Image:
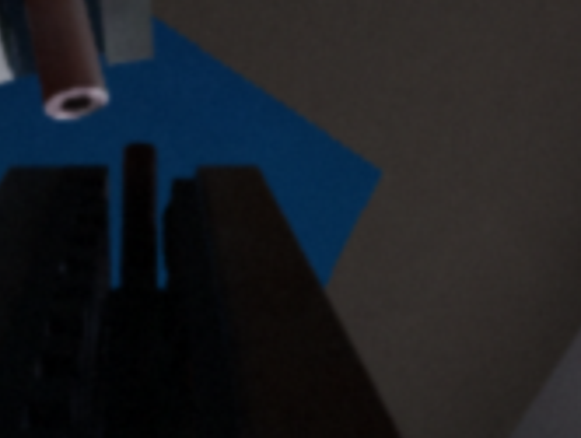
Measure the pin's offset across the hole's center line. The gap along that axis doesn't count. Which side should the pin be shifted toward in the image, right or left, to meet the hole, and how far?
Left, 5.3 mm
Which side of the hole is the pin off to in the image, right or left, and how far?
Right, 5.3 mm
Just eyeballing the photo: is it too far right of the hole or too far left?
It's too far right.
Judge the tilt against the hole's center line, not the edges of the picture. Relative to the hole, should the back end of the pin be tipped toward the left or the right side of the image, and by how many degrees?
Toward the right side, 11 degrees
